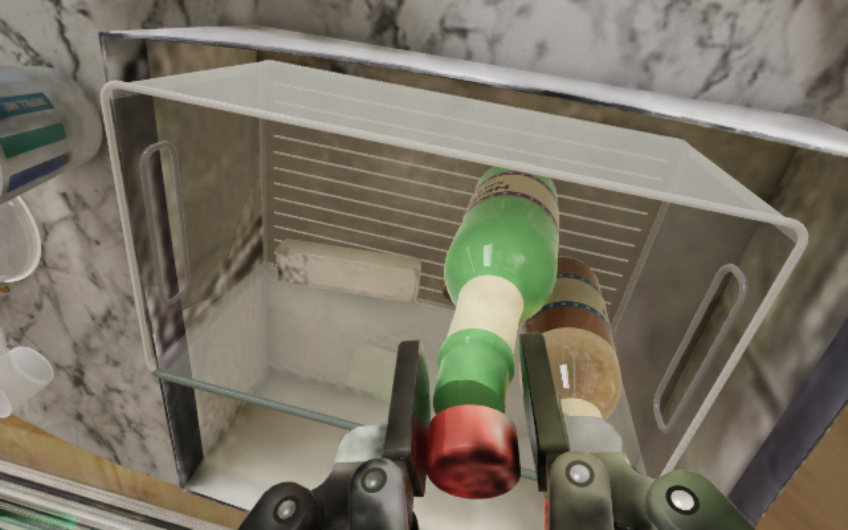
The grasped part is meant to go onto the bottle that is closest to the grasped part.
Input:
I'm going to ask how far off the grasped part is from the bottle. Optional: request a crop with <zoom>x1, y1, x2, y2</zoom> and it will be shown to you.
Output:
<zoom>410, 380, 550, 520</zoom>
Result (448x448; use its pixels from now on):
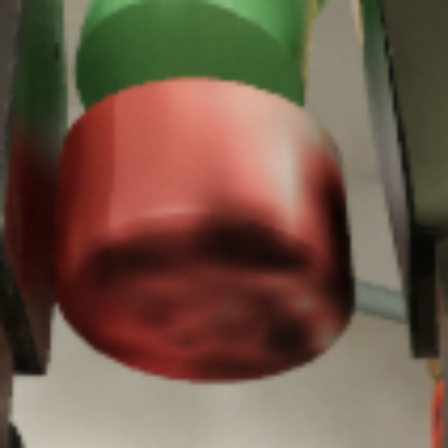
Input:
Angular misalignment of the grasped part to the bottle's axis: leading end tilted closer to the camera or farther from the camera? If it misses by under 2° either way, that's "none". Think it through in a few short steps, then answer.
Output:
If it were straight, the grasped part would be seen about 47° from end-on
It's seen about 56° from end-on
Its back end leans 56 - 47 = 9° farther from the camera, so its leading end points closer to the camera
Answer: Closer
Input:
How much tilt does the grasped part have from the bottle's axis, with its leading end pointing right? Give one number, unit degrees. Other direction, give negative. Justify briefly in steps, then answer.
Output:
Leading end at [200, 167]
10 mm back along its center line: [199, 275]
If it were straight, that would be at [187, 261]
The difference has a component of 14.9 px right
At about 12.47 px/mm, that's 14.9 / 12.47 = 1.2 mm
Its back end leans asin(1.2 / 10) = 7° that way, so its leading end points left
Answer: -7
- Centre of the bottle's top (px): [186, 89]
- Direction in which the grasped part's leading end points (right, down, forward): [0.09, -0.60, 0.80]
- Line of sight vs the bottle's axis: 44°
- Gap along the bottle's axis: 8.6 mm
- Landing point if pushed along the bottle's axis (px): [210, 95]
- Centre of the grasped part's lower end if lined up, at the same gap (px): [175, 160]
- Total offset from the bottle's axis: 2.3 mm
